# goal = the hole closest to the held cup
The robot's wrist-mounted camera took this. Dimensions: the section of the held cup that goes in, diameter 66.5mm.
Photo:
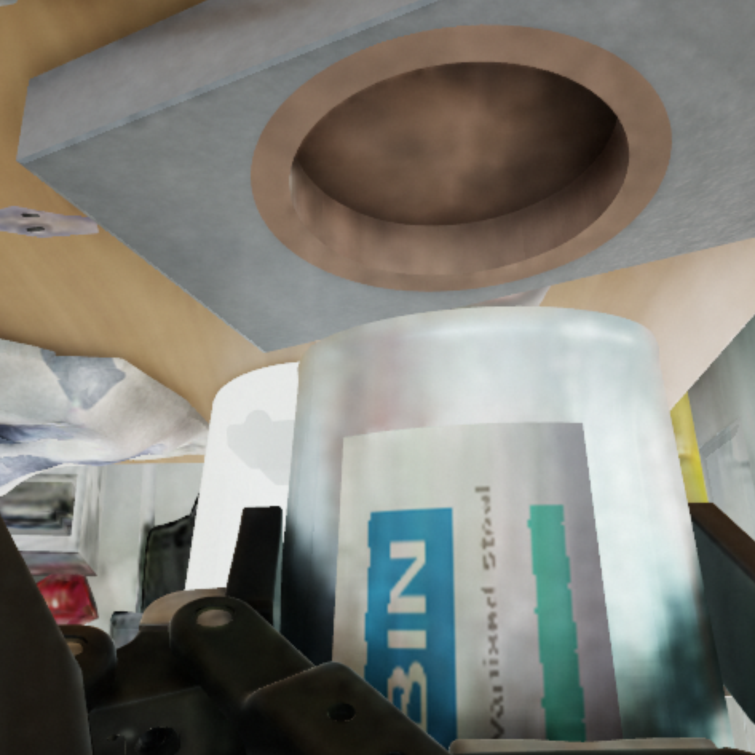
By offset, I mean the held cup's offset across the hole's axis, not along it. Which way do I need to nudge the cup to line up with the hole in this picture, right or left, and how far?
Left, 1.0 mm

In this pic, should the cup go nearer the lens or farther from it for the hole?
Farther

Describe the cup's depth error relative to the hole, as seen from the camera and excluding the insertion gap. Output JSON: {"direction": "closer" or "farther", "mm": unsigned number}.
{"direction": "closer", "mm": 1.0}

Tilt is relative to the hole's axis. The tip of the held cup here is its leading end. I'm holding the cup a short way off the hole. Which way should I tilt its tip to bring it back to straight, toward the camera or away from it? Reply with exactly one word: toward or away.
away

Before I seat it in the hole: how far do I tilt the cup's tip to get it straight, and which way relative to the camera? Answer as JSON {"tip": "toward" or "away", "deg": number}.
{"tip": "away", "deg": 11}

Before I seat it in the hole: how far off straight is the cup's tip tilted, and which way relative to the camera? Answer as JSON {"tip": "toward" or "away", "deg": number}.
{"tip": "toward", "deg": 11}
